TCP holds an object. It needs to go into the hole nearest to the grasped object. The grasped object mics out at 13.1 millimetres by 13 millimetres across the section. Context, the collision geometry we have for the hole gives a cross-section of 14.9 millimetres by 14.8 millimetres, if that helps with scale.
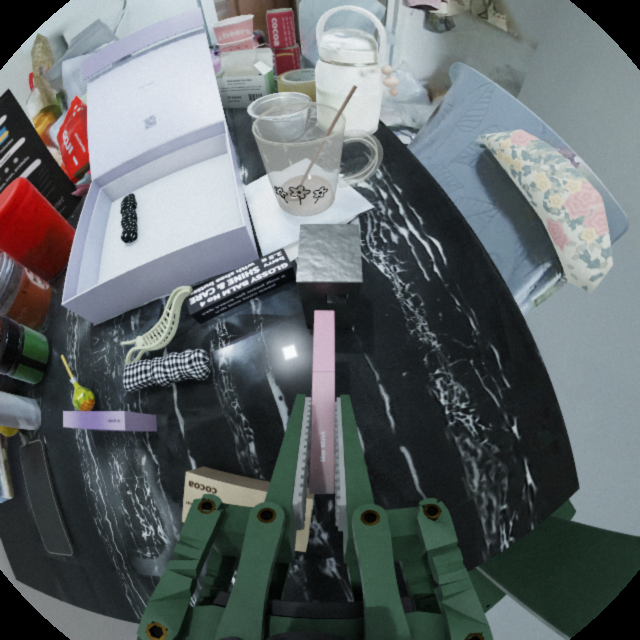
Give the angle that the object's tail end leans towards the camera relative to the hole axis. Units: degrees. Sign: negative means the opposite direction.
10
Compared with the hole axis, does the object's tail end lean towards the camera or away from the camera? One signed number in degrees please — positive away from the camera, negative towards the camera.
-10
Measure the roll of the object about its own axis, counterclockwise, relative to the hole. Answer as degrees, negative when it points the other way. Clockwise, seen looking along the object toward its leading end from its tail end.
-2
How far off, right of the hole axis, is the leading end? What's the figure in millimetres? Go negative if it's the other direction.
-8.3
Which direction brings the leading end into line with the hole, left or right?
Right
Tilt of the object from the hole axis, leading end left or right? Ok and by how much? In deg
Left, 1°
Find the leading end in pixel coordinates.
x=324, y=315
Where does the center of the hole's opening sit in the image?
x=336, y=298
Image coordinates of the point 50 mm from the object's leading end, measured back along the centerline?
x=323, y=387
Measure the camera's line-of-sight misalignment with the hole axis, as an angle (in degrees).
65°
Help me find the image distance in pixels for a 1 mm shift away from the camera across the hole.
0.6
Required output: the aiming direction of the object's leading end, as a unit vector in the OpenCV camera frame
[0.02, -0.85, 0.52]
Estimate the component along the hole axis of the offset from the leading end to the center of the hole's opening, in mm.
12.5 mm
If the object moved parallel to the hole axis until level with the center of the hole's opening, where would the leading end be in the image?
x=324, y=298
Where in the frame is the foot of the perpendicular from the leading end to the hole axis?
x=336, y=315
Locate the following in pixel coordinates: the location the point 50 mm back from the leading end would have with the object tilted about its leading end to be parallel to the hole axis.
x=322, y=390
